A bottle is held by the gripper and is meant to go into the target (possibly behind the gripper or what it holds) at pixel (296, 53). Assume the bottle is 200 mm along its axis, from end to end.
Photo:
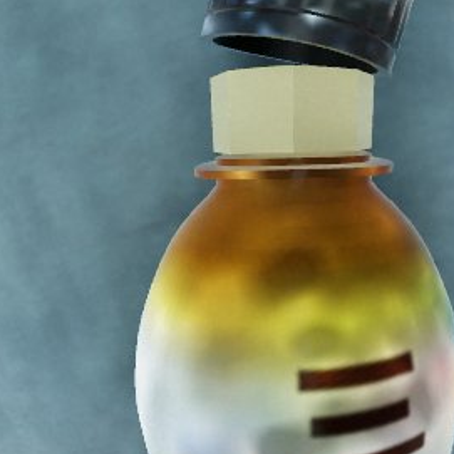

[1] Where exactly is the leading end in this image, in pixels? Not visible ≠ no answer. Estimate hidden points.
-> x=292, y=72
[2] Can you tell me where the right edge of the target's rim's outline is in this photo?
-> x=377, y=73
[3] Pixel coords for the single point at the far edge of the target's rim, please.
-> x=293, y=61
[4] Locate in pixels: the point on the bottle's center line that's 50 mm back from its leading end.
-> x=297, y=339
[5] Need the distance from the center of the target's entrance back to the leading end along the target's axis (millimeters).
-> 3.8 mm
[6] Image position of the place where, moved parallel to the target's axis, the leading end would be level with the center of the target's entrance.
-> x=297, y=51
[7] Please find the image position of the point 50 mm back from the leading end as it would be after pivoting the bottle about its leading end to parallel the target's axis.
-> x=236, y=335
